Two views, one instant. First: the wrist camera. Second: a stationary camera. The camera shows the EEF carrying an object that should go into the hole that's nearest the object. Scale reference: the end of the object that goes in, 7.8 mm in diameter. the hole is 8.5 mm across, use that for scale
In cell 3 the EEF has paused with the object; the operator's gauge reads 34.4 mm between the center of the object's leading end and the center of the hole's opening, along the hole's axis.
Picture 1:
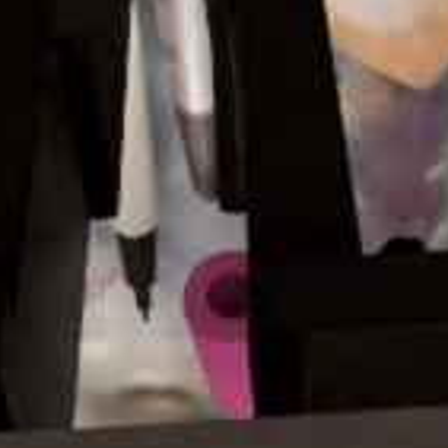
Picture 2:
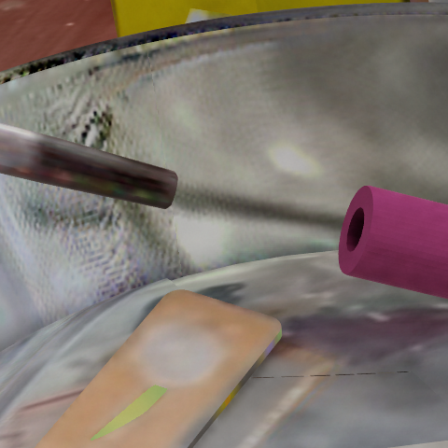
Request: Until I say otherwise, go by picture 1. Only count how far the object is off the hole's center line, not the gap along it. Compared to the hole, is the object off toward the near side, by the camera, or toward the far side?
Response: Toward the far side, 1.3 mm.
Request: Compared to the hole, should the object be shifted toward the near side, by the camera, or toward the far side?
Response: Toward the near side, 1.3 mm.
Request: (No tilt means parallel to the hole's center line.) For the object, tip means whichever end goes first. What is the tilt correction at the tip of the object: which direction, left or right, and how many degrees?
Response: Right, 3.1°
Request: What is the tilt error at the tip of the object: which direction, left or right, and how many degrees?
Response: Left, 3.1°
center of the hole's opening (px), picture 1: (230, 295)
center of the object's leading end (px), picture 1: (215, 184)
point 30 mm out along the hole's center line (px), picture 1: (207, 209)
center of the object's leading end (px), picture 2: (173, 191)
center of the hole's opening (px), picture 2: (355, 229)
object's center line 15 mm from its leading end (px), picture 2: (94, 171)
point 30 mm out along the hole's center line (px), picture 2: (200, 192)
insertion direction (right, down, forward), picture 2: [0.96, 0.22, 0.16]
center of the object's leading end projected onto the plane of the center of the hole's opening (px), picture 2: (350, 233)
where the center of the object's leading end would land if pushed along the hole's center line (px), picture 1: (240, 284)
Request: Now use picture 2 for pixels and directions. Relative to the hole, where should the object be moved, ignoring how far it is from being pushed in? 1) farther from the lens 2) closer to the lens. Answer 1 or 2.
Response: 2
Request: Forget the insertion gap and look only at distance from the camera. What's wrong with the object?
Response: Too far from the camera.
